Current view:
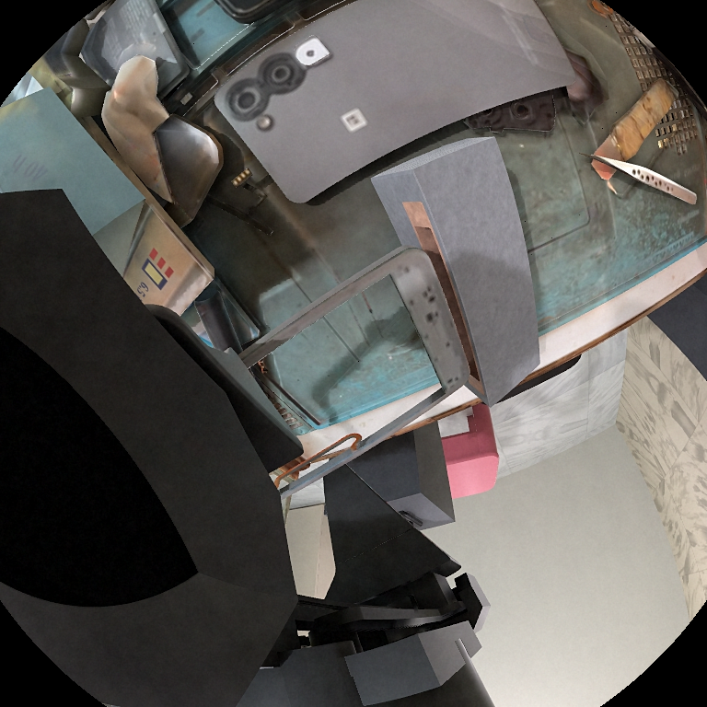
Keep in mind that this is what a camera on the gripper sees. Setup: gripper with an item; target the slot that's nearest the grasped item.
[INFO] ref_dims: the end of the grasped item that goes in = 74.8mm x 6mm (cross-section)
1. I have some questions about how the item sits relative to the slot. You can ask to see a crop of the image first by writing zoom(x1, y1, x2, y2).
zoom(300, 190, 600, 490)
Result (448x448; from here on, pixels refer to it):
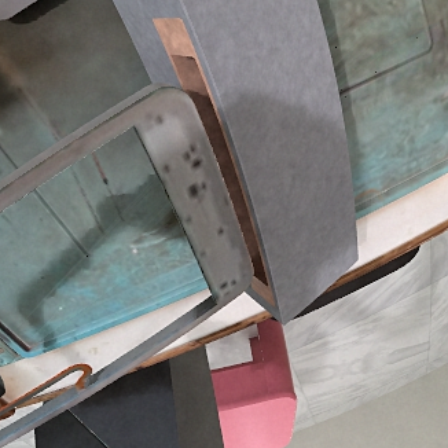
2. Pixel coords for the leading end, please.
(224, 191)
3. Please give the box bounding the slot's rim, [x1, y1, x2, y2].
[170, 53, 268, 287]
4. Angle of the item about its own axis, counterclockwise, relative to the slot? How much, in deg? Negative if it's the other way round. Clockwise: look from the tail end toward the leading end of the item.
-1
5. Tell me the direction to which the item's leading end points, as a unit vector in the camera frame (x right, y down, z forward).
[0.83, -0.56, -0.02]
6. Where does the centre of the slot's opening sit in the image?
(230, 185)
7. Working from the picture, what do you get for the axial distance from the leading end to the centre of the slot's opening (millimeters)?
2.4
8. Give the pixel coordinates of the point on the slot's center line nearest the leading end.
(224, 190)
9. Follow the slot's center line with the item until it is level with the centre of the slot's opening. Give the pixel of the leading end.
(230, 187)
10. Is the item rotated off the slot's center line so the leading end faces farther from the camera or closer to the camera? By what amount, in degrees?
4° closer
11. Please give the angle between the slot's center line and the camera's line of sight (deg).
67
